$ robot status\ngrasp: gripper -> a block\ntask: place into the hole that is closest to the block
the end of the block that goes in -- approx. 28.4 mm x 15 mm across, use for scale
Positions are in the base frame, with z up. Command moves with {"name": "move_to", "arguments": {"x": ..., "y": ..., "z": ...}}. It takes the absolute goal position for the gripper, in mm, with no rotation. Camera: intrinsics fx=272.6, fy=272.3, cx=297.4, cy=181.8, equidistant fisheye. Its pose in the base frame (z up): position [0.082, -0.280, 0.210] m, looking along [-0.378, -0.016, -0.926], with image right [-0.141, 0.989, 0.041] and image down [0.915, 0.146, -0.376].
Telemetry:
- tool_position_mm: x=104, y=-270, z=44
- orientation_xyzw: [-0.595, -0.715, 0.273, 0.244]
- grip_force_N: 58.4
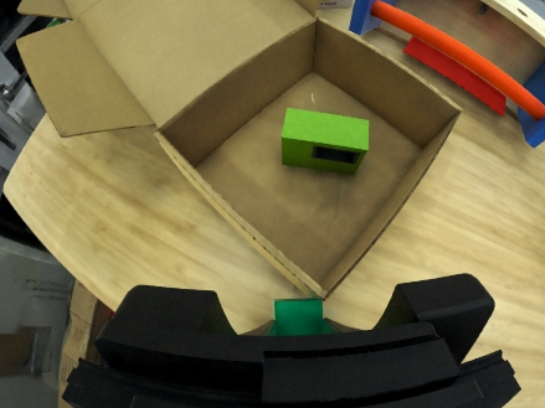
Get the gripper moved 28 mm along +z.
{"name": "move_to", "arguments": {"x": 104, "y": -270, "z": 72}}
